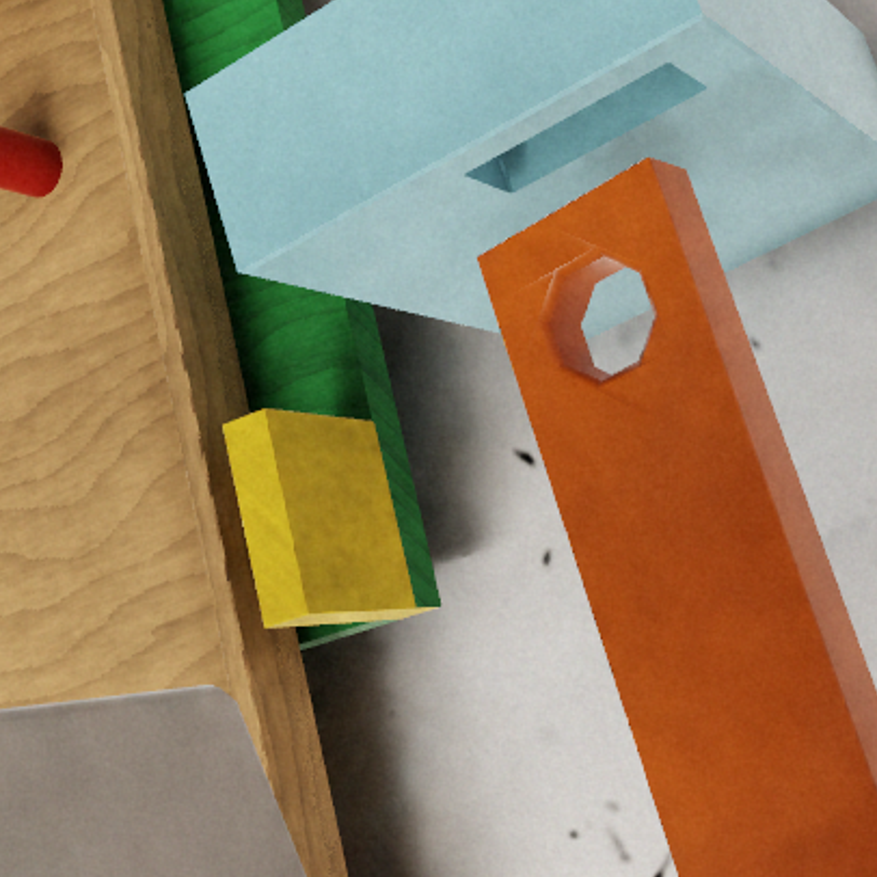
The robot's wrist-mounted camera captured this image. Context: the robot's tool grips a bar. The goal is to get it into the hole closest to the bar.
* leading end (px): (579, 212)
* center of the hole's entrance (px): (585, 131)
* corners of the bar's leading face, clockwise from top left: (474, 256), (648, 154), (686, 167), (516, 264)
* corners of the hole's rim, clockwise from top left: (462, 174), (668, 61), (708, 87), (511, 193)
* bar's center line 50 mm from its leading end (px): (730, 651)
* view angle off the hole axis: 67 degrees
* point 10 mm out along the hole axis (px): (613, 210)
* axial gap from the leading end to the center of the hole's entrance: 10.8 mm
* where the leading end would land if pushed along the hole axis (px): (548, 124)
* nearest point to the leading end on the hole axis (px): (616, 216)
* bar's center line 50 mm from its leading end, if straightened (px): (734, 651)
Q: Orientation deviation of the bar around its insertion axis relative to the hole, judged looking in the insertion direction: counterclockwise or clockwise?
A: counterclockwise
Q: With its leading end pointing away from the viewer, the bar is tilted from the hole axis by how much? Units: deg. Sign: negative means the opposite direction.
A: 1
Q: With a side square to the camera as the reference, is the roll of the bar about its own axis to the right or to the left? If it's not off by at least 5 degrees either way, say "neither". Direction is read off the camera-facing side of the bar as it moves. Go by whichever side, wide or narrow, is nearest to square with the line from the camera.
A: left
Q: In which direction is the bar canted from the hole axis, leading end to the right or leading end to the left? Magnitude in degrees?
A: 0 degrees
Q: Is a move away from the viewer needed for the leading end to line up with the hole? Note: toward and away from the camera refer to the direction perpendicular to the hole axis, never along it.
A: yes
